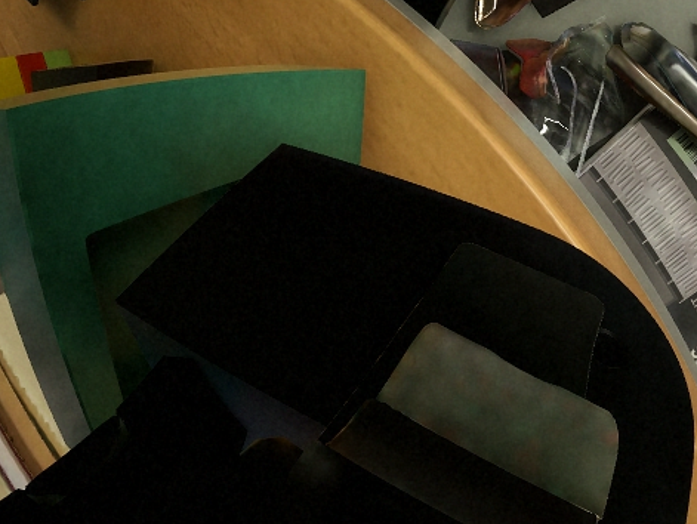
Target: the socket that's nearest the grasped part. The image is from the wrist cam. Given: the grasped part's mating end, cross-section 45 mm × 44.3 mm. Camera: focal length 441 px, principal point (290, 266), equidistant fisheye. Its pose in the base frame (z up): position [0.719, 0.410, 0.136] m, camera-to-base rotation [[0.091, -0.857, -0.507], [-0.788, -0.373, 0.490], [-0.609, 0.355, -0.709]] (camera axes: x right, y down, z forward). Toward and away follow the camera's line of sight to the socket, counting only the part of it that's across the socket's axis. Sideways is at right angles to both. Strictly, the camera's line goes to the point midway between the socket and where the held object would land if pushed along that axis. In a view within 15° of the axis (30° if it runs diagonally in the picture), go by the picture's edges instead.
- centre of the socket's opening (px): (186, 292)
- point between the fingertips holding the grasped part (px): (478, 385)
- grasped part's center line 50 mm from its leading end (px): (471, 398)
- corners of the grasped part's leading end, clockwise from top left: (110, 298), (278, 140), (289, 287), (184, 425)
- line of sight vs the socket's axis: 47°
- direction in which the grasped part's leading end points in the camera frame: [-0.86, -0.35, 0.37]
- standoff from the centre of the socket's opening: 17 mm
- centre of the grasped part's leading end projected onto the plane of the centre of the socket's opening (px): (172, 266)
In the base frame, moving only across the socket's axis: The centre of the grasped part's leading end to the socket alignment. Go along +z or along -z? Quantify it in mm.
-z, 3 mm
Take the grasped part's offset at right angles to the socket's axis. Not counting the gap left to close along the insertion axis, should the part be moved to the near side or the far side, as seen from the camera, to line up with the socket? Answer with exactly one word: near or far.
far
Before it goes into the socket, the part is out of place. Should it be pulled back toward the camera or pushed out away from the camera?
Pushed out
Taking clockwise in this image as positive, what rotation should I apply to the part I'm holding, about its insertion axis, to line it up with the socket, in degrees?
+18°
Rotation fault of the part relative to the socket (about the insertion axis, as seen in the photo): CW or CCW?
CCW
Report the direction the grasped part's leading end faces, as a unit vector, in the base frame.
[0.03, 0.99, 0.14]
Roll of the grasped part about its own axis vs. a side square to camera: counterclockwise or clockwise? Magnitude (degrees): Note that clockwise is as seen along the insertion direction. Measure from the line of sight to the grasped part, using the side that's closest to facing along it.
clockwise, 31°
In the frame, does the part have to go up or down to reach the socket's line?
It has to go down in the frame.
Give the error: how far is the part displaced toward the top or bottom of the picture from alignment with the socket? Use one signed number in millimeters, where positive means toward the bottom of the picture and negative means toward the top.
-4 mm
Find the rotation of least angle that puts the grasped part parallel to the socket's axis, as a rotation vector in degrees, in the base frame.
[-8, -1, 7]
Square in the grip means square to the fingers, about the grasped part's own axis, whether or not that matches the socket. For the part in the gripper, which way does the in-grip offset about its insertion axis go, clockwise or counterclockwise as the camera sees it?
counterclockwise
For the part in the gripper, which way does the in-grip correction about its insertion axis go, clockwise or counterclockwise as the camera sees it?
clockwise
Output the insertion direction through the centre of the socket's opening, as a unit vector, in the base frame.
[-0.09, 1.00, 0.00]
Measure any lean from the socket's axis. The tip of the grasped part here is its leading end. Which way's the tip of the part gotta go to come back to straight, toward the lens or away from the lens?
Away
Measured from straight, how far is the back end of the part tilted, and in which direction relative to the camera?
10°, away from the camera
